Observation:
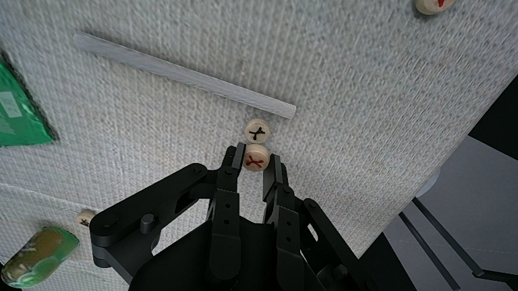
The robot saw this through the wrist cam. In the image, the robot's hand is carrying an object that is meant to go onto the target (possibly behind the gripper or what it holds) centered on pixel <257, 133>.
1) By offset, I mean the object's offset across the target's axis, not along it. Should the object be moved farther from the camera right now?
No
